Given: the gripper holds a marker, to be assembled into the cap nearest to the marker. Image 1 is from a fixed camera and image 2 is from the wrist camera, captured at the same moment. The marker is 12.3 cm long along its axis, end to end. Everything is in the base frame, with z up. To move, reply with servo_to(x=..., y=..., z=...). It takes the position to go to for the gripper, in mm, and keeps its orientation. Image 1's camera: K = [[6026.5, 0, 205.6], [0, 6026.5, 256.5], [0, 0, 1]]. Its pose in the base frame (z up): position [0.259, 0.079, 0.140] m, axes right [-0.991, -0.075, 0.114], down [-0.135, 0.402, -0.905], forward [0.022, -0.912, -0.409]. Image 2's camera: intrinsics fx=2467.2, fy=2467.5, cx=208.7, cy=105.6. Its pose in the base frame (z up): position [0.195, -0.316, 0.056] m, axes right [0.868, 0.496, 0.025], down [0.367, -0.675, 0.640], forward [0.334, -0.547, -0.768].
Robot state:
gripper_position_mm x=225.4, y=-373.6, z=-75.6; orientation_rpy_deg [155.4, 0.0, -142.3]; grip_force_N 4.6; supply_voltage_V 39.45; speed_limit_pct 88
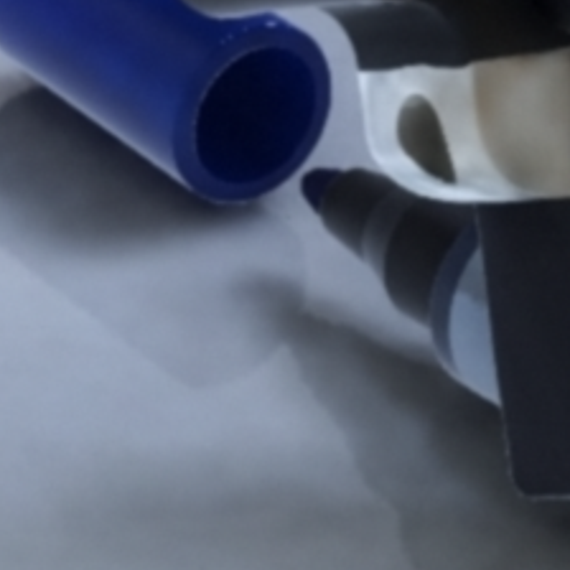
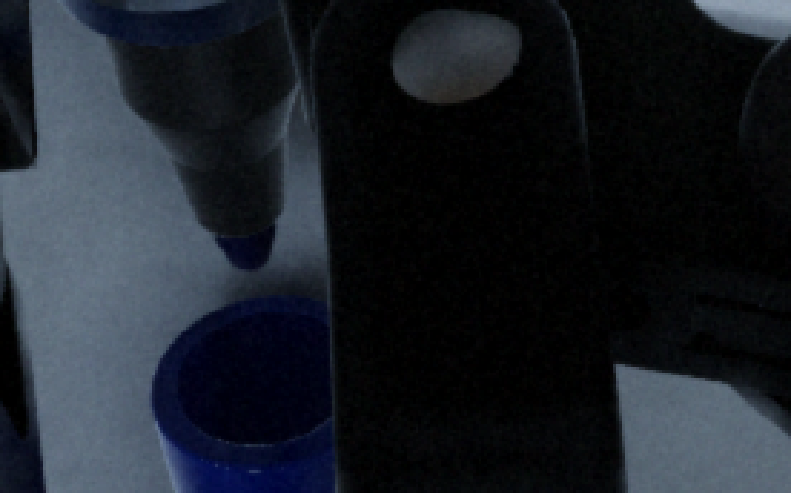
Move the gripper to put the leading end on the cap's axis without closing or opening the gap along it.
servo_to(x=225.0, y=-373.9, z=-73.2)
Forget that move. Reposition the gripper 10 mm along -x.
servo_to(x=215.4, y=-373.6, z=-75.6)
